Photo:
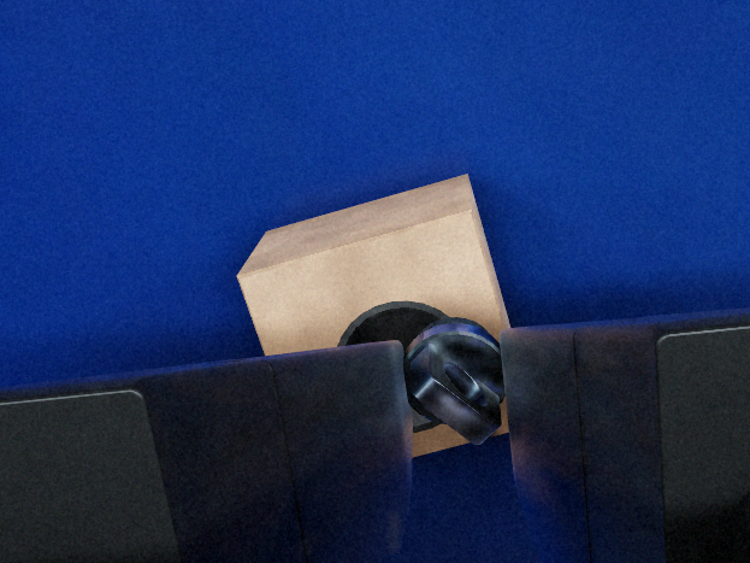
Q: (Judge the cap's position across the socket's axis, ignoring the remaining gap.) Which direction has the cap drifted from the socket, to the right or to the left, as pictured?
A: It has drifted to the right.
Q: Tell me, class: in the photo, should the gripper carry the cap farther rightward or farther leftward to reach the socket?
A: It should carry it farther leftward.
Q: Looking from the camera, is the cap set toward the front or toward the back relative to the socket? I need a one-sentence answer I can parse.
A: It is set toward the front.
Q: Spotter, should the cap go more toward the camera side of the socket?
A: No
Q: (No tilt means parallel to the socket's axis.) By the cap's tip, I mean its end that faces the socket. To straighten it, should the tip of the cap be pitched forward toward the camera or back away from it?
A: The tip should be pitched back away from the camera.
